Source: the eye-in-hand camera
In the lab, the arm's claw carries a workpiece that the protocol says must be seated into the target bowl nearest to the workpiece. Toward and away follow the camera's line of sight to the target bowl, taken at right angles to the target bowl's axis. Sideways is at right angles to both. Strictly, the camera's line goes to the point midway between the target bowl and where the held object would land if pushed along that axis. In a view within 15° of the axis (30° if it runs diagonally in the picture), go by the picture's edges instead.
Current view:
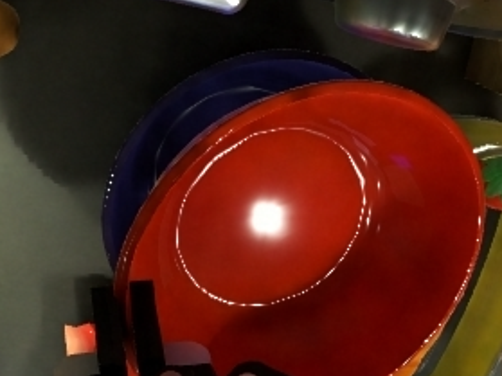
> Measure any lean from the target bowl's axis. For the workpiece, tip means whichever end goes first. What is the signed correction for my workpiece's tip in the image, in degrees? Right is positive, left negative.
2°
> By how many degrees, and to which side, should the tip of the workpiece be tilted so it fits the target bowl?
2° to the right
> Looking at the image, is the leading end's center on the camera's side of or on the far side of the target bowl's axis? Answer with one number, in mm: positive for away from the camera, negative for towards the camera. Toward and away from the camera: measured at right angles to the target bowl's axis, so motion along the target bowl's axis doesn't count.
-0.5
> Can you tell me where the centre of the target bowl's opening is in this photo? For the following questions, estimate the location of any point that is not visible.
(271, 216)
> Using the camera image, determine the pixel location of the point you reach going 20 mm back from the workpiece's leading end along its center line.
(294, 246)
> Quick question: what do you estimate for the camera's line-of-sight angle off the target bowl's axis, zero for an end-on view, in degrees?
37
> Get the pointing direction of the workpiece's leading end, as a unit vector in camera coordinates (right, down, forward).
[-0.25, -0.33, 0.91]
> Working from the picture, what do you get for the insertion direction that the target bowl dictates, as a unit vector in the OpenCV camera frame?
[-0.23, -0.37, 0.90]
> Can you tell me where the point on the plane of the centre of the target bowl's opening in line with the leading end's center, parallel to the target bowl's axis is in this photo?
(270, 215)
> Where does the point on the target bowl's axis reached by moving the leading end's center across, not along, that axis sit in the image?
(276, 223)
